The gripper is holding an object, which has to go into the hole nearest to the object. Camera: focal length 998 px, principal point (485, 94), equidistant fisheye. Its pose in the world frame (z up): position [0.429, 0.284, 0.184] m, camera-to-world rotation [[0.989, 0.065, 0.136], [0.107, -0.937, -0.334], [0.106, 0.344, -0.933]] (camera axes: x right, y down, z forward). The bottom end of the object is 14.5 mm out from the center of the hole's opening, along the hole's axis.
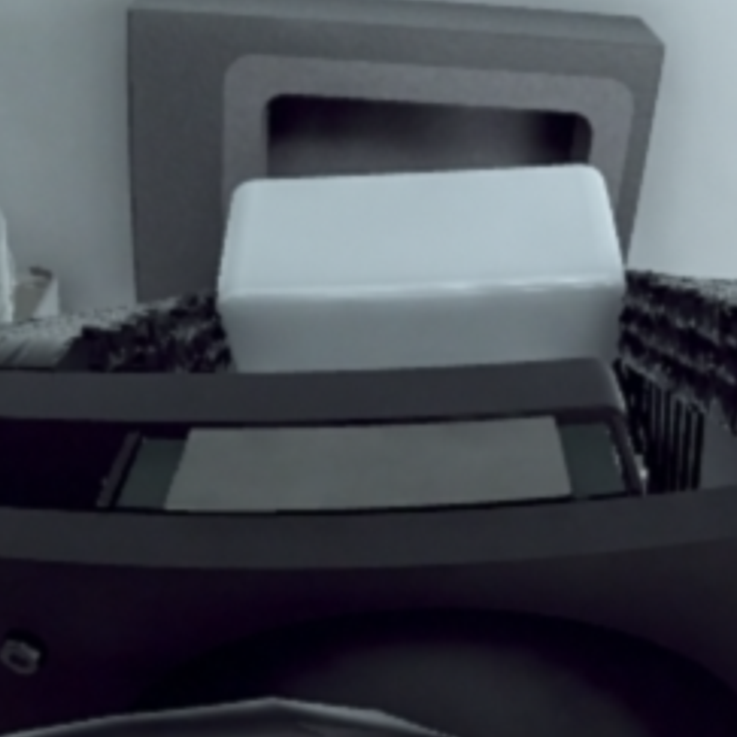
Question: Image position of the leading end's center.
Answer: (425, 296)
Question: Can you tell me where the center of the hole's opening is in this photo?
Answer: (417, 251)
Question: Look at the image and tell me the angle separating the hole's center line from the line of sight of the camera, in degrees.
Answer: 29
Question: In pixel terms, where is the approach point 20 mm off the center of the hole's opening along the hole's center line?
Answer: (423, 308)
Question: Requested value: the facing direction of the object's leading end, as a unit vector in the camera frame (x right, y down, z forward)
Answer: [-0.07, -0.61, 0.79]
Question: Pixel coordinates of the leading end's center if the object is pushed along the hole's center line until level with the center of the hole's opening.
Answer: (421, 255)
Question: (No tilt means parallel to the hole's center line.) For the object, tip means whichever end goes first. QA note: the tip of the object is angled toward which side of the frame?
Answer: Right
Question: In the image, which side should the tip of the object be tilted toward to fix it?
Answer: Left
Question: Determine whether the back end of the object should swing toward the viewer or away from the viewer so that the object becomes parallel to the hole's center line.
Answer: toward
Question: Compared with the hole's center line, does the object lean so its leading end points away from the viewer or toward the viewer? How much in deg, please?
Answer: 18° toward
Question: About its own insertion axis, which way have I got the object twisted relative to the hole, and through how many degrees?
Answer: Counterclockwise, through 8 degrees.
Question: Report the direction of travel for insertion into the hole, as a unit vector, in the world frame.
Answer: [0.00, 0.00, -1.00]
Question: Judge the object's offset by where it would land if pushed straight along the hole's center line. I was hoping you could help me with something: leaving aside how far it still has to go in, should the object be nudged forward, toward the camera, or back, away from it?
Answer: forward
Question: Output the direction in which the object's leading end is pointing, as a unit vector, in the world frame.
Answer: [0.00, 0.31, -0.95]
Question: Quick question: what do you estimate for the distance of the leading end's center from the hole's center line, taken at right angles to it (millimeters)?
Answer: 1.2
